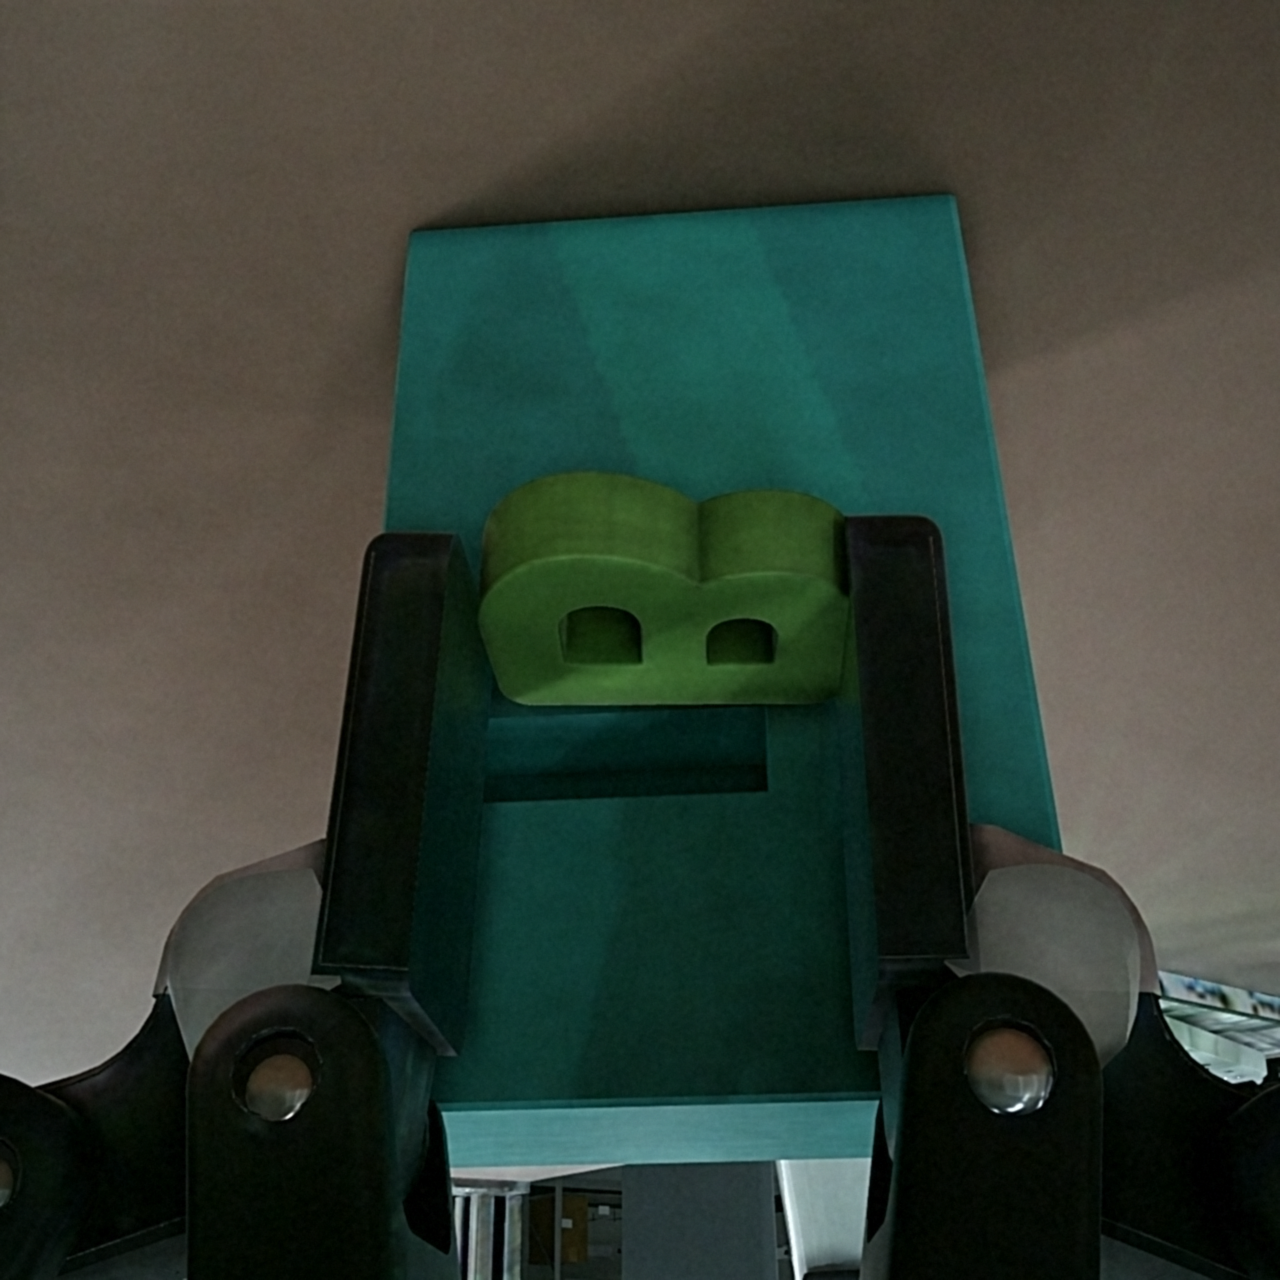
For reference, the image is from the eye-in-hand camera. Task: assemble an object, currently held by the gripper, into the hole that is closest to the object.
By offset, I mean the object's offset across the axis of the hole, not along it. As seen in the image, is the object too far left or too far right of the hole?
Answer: Too far right
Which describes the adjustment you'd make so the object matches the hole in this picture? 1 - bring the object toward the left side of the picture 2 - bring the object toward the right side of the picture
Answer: 1
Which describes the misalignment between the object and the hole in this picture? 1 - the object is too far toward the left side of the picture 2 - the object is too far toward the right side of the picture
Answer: 2
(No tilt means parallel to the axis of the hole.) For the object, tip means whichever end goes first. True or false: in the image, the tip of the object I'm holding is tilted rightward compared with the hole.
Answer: False
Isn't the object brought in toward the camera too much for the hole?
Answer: No
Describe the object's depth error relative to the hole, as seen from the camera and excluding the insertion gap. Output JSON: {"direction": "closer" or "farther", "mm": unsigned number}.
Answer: {"direction": "farther", "mm": 3}
